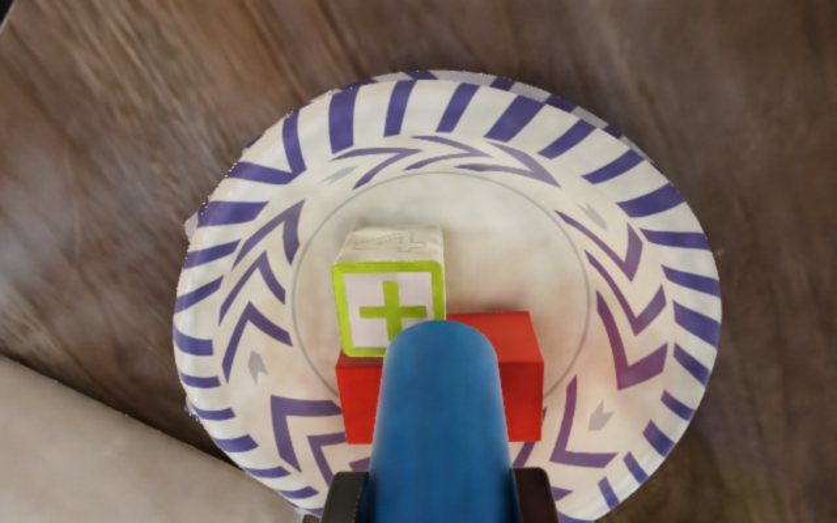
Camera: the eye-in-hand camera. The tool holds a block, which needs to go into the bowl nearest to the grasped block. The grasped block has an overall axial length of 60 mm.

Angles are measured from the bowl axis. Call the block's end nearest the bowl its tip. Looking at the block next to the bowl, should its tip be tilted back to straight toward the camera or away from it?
Its tip should be tilted back away from the camera.
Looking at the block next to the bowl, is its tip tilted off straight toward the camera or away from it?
Its tip is tilted off toward the camera.
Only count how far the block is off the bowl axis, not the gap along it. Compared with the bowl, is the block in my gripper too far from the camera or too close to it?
It's too close to the camera.
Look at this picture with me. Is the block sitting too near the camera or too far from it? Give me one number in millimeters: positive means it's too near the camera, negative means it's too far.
+5.7 mm
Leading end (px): (440, 364)
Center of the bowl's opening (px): (442, 367)
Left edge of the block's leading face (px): (383, 363)
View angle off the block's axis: 42°
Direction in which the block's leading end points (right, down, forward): [0.03, -0.52, 0.86]
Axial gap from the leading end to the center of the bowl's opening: 6.7 mm
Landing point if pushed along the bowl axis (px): (440, 349)
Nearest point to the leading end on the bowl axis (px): (442, 382)
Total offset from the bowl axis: 5.7 mm
